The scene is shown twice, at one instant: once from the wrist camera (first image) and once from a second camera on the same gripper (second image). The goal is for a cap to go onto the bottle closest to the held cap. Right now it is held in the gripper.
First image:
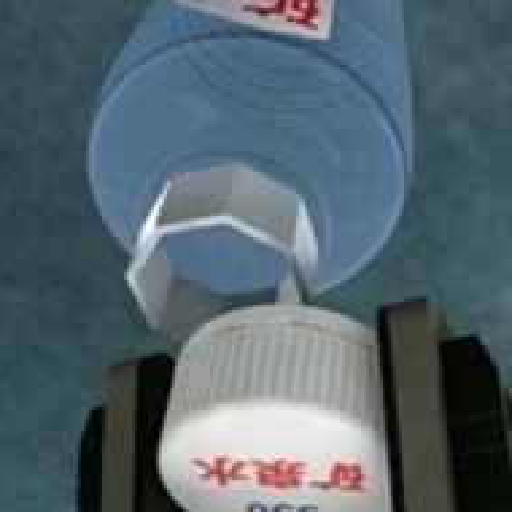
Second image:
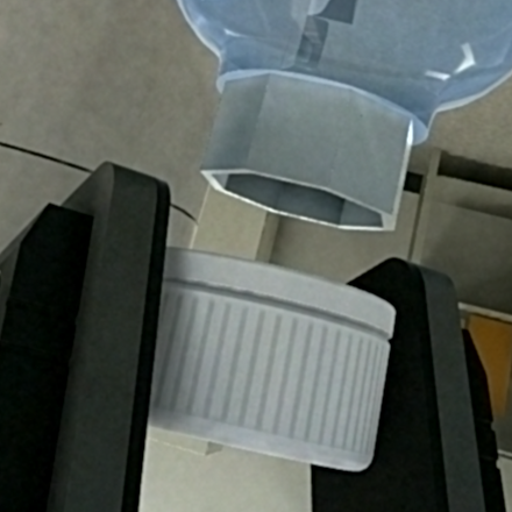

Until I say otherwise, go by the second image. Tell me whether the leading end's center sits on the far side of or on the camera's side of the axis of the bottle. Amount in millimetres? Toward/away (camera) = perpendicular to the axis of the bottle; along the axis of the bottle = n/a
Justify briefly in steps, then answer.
The second image: leading end at (254,281), bottle at (298,201)
The first image: leading end at (292,386), bottle at (218,289)
Let g be the gap along the axis, d the offset away from the second image's camera, and s the offset to the right in the second image
s ≈ -3.0 mm
In the second image it looks 10.1 mm out along the axis: 0.98 g + 0.18 d = 10.1
In the first image it looks 13.2 mm across the axis (right is positive): -0.89 d - 0.45 s = 13.2
Solving: g = 12.8 mm, d = -13.3 mm
Answer: 13.3 mm to the camera's side
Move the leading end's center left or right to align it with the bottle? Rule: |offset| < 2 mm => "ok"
Right
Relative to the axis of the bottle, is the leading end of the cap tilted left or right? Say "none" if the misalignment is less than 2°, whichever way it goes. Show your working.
Leading end at (254,281)
10 mm back along its center line: (236,372)
If it were straight, that would be at (231,370)
The difference has a component of 4.7 px right
At about 8.94 px/mm, that's 4.7 / 8.94 = 0.5 mm
Its back end leans asin(0.5 / 10) = 3° that way, so its leading end points left
Answer: Left
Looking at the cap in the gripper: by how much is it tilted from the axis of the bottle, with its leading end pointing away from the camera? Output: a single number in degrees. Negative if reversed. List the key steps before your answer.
If it were straight, the cap would be seen about 85° from end-on
It's seen about 83° from end-on
Its back end leans 85 - 83 = 2° towards the camera, so its leading end points away from the camera
Answer: 2
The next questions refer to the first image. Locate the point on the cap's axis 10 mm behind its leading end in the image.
(285,444)
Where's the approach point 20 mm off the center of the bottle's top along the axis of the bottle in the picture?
(195,389)
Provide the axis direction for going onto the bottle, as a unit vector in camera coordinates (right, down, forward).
[0.09, -0.76, 0.65]
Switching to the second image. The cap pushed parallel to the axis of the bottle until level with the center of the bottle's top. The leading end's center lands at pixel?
(280,176)
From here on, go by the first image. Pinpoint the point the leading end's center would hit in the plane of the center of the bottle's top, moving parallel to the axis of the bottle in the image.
(300,325)
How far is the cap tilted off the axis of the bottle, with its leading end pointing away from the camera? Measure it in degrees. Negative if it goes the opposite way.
-3
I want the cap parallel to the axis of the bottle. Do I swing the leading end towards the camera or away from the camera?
Away
